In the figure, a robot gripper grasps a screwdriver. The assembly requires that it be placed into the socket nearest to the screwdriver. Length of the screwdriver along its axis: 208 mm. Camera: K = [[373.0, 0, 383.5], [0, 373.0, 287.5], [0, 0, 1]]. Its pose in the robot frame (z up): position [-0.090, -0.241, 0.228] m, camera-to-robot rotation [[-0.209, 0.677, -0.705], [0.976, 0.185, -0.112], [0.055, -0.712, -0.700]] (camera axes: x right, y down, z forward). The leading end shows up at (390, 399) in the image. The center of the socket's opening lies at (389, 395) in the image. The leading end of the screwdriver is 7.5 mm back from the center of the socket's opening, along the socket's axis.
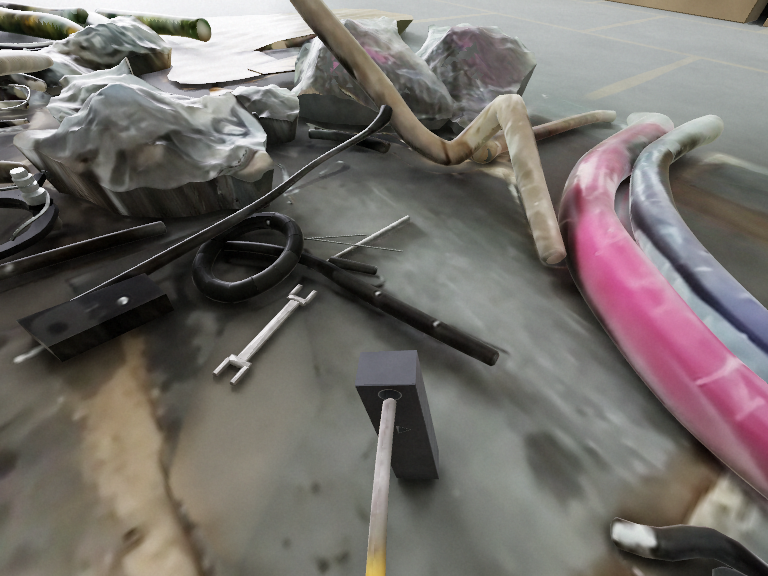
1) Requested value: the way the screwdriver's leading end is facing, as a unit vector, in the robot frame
[-0.99, -0.11, 0.05]

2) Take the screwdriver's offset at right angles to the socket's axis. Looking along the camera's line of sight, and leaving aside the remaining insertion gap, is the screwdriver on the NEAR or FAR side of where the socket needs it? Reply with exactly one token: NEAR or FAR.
NEAR

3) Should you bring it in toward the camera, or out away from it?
Out away from it

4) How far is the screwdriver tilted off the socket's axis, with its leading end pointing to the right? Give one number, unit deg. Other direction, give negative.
0

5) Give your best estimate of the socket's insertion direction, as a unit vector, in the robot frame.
[-0.99, -0.12, 0.00]

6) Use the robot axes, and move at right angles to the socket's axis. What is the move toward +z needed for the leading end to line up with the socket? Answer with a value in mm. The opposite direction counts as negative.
-10

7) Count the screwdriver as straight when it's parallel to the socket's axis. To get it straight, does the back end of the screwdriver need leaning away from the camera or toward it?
Toward the camera
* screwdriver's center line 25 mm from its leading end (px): (383, 471)
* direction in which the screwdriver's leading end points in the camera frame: [0.10, -0.73, 0.68]
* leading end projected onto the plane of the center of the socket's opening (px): (391, 382)
